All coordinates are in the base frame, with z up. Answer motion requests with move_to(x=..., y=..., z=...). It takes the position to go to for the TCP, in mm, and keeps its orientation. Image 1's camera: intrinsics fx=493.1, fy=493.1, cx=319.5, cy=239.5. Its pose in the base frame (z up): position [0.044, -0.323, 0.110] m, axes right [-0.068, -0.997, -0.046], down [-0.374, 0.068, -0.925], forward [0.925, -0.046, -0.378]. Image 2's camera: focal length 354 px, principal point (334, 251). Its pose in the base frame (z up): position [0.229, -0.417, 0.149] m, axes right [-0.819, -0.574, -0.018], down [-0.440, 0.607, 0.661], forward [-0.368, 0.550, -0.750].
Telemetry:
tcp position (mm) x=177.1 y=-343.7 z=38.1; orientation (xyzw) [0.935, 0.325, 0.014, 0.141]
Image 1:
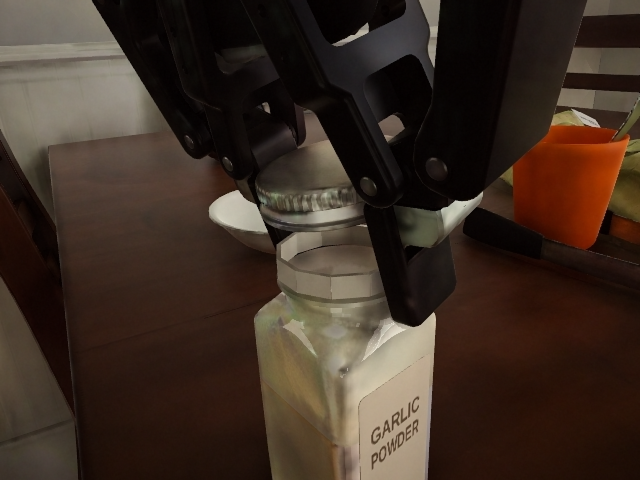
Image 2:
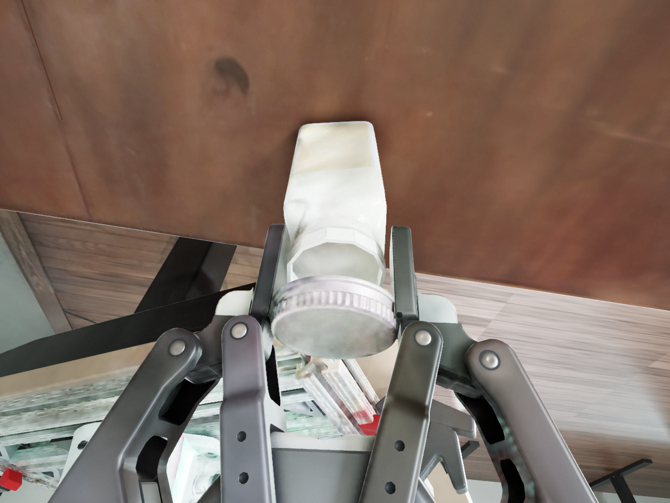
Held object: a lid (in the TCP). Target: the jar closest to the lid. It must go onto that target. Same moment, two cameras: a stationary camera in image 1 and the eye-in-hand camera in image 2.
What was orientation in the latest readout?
[0.935, 0.325, 0.014, 0.141]
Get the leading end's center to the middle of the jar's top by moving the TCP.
move_to(x=177.0, y=-343.8, z=22.6)
